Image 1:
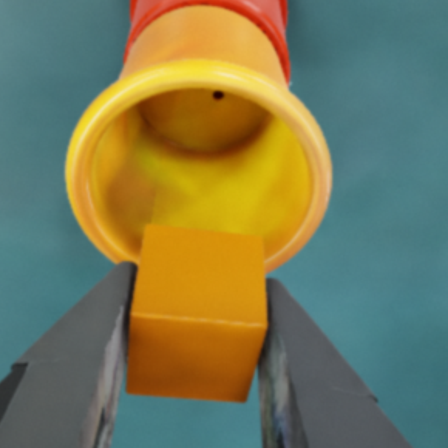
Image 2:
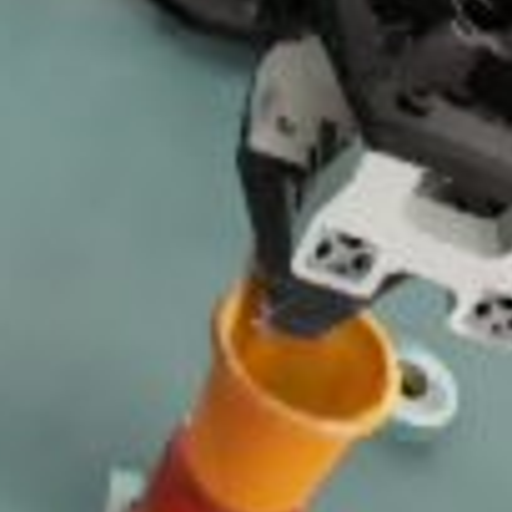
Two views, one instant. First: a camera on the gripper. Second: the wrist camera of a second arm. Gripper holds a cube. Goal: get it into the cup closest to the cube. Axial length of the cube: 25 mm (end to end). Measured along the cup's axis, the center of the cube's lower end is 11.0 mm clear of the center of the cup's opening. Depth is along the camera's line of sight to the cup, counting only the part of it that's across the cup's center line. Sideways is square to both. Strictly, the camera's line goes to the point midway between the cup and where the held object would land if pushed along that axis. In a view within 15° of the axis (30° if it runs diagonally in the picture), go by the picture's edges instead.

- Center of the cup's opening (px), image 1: (199, 194)
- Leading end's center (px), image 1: (198, 270)
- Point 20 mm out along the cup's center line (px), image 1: (197, 250)
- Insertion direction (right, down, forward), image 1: [-0.05, -0.57, 0.82]
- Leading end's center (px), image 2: (281, 312)
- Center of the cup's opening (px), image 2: (309, 346)
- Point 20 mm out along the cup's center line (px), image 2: (333, 302)
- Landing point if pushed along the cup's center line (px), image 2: (269, 336)
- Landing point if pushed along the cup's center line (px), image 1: (199, 239)
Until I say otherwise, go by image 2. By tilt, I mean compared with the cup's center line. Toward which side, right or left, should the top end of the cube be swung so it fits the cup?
right
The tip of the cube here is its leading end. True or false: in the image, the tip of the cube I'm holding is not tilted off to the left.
True
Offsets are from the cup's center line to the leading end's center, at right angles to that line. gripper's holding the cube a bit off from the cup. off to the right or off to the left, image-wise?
to the left
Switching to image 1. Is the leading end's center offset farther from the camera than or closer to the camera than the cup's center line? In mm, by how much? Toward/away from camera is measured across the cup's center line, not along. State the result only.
Farther, 12.7 mm
